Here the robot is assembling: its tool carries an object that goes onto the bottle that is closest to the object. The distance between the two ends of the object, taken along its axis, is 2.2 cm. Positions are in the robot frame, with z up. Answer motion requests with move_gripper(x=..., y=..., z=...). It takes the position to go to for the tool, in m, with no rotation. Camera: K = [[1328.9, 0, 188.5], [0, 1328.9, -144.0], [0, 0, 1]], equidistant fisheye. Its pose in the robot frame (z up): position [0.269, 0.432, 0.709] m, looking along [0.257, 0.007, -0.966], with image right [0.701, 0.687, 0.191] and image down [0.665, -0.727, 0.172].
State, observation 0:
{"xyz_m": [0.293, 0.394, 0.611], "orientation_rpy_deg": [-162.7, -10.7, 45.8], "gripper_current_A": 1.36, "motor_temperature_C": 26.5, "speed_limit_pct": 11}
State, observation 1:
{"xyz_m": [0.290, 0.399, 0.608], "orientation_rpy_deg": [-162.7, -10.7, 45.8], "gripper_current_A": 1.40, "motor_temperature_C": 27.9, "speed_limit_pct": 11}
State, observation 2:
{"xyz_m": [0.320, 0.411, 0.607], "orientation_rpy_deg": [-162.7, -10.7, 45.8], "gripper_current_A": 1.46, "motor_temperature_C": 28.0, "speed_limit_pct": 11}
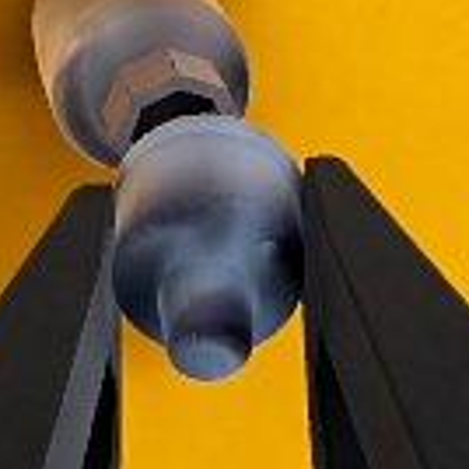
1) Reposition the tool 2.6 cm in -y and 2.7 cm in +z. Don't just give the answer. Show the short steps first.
Now at [0.320, 0.411, 0.607]
Move by [0.000, -0.026, 0.027]
x: 0.320 + 0.000 = 0.320
y: 0.411 - 0.026 = 0.385
z: 0.607 + 0.027 = 0.634
Final answer: move_gripper(x=0.320, y=0.385, z=0.634)
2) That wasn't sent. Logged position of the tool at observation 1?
[0.290, 0.399, 0.608]
